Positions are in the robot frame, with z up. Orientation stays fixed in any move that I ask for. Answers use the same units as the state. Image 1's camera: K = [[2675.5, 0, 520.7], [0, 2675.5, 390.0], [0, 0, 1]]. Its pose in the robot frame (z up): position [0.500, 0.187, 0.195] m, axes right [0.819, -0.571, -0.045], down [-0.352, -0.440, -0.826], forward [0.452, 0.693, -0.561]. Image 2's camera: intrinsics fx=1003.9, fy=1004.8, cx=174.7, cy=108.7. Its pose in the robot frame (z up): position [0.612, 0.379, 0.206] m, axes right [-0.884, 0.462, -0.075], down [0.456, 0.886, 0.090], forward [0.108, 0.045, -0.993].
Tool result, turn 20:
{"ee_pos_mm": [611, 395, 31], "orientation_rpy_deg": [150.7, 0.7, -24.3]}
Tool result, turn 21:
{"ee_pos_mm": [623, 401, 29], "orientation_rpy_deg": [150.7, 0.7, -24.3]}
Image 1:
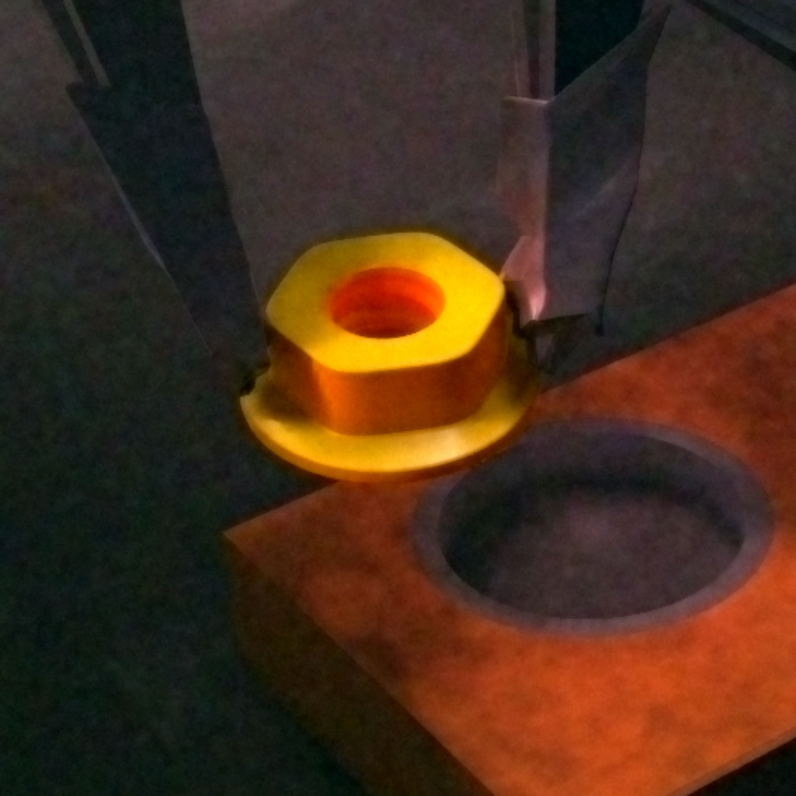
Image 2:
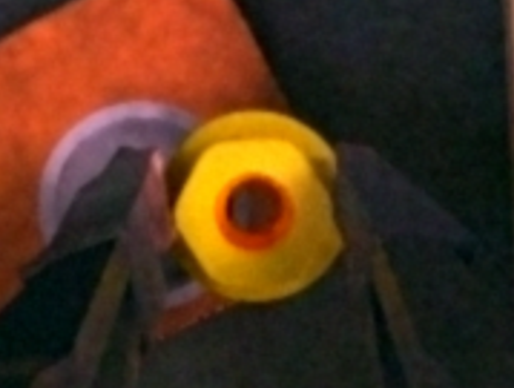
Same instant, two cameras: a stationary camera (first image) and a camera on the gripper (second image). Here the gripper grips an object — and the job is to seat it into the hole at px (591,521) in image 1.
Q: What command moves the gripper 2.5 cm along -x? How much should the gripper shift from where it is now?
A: [-25, 0, 0]
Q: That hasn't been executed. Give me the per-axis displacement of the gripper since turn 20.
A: [12, 6, -2]
